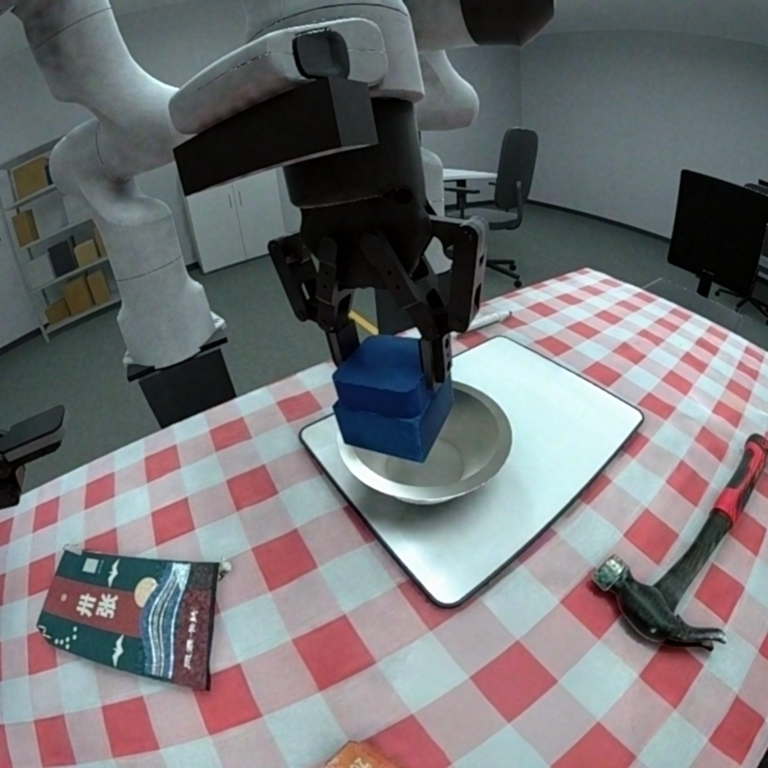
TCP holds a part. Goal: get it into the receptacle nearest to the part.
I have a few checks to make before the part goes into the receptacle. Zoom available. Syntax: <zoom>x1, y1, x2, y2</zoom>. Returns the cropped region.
<zoom>270, 300, 600, 630</zoom>
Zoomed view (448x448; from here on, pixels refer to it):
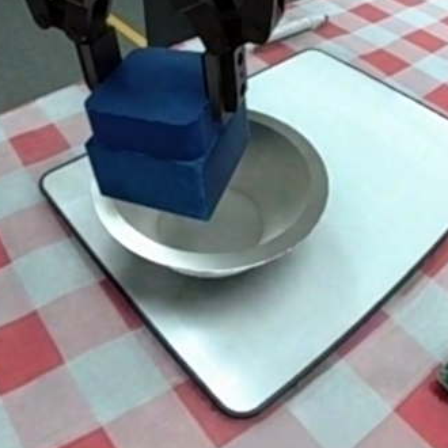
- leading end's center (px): [177, 169]
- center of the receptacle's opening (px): [210, 173]
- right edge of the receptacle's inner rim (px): [309, 170]
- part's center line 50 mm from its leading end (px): [162, 94]
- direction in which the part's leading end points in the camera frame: [0.17, 0.80, 0.58]
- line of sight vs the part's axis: 48°
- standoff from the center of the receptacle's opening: 9 mm
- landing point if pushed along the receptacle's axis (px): [177, 181]

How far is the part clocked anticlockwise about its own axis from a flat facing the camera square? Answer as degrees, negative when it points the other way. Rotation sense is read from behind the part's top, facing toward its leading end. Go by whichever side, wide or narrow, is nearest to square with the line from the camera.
-32

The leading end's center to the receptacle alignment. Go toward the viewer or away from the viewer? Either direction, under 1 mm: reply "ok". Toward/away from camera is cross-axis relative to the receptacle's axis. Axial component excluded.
away

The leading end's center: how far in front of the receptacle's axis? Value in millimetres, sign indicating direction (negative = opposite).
+5
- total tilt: 6°
